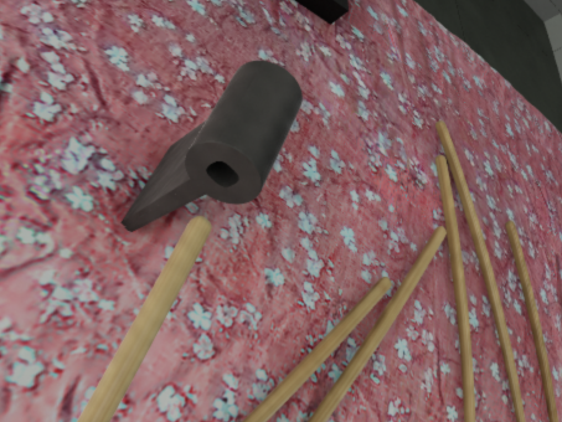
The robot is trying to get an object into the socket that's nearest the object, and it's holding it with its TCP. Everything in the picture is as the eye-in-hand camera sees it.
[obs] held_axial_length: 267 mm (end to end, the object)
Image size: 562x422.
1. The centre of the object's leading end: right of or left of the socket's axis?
right
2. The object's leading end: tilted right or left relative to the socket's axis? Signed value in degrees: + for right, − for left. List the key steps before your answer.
Leading end at (203,220)
50 mm back along its center line: (134,348)
If it were straight, that would be at (132,348)
The difference has a component of 1.0 px right
At about 3.62 px/mm, that's 1.0 / 3.62 = 0.3 mm
Its rear end leans asin(0.3 / 50) = 0° that way
Answer: 0
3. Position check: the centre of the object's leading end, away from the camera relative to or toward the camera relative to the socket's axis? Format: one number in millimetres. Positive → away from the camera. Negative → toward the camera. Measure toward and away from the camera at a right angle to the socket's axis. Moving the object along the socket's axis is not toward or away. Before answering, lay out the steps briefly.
Leading end at (203,220), socket at (222,174)
Gap along the axis ≈ 17.8 mm
Pushed straight in, it lands at (223,182)
Its miss has a component of 7.1 px away from the camera
Scale that way ≈ 1.99 px/mm
Offset = 7.1 / 1.99 = 3.6 mm
Answer: 3.6
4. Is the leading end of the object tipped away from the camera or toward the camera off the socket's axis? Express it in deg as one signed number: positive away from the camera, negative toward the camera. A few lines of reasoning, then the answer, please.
If it were straight, the object would be seen about 53° from end-on
It's seen about 53° from end-on
Its rear end leans 53 - 53 = 0°
Answer: 0
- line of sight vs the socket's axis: 49°
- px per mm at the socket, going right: 3.1
